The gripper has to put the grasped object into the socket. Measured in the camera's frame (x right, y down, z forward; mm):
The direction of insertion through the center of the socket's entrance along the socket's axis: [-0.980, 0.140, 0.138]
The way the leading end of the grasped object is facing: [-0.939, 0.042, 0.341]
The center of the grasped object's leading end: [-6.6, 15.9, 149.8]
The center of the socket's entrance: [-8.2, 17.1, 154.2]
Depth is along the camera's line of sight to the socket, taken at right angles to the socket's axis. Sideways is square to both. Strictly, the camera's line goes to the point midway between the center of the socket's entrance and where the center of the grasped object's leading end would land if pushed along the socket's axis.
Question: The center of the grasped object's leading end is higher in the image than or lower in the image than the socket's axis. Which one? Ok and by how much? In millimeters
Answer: 0 mm
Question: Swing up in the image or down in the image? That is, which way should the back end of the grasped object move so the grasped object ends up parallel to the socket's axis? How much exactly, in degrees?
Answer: Up, 6°
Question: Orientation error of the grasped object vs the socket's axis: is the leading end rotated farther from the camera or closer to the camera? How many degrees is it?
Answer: Farther, 11°
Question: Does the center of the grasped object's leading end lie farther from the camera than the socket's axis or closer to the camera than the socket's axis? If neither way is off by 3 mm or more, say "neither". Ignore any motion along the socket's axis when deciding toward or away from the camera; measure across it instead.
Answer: Closer
